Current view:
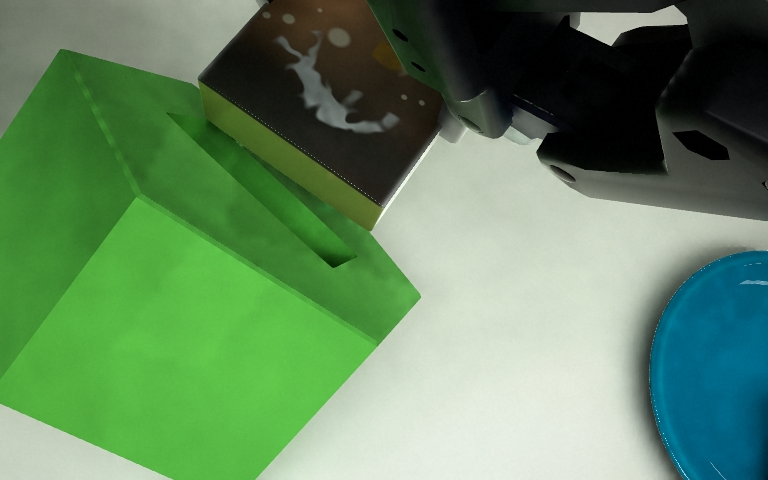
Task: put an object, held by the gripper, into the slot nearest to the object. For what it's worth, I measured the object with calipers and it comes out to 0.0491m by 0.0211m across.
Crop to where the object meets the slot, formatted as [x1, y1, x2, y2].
[100, 0, 490, 390]
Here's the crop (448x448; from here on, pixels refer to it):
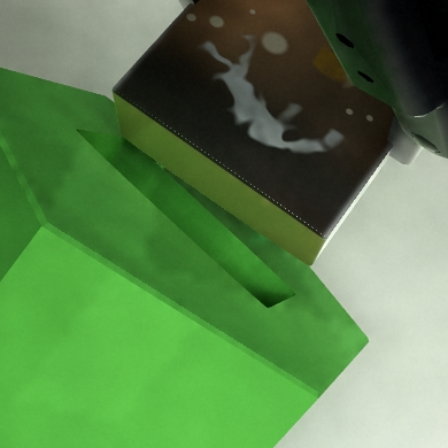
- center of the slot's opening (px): x=191, y=215
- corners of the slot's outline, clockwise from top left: x=72, y=128, x=129, y=138, x=298, y=294, x=265, y=309
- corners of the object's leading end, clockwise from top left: x=109, y=88, x=326, y=239, x=309, y=269, x=119, y=137
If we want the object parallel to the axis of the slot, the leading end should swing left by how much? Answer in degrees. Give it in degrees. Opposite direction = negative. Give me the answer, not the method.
-0.1
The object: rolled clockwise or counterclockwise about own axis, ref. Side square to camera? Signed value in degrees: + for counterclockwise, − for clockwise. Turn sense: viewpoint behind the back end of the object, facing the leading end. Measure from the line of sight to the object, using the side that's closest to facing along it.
-12.2
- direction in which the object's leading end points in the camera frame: [-0.55, 0.78, -0.32]
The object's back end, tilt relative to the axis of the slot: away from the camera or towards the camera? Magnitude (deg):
away, 31.8 degrees
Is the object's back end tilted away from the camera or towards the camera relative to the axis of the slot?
away
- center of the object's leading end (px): x=216, y=184
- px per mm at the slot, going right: 5.1
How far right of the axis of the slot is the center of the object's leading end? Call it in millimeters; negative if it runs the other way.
0
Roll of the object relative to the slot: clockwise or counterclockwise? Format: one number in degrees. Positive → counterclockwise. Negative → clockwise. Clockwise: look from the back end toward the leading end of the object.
4.9
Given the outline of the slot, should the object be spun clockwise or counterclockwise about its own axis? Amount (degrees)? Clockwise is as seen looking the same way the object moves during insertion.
clockwise, 4.9 degrees
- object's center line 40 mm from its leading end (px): x=326, y=48
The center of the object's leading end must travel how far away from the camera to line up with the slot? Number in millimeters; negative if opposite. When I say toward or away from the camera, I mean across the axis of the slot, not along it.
0
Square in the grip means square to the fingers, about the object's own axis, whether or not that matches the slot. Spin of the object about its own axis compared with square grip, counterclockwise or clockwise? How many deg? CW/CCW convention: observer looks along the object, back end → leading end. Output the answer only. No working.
counterclockwise, 1.4 degrees
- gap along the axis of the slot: 8 mm
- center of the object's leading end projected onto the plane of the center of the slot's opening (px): x=191, y=215
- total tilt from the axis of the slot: 31.8 degrees
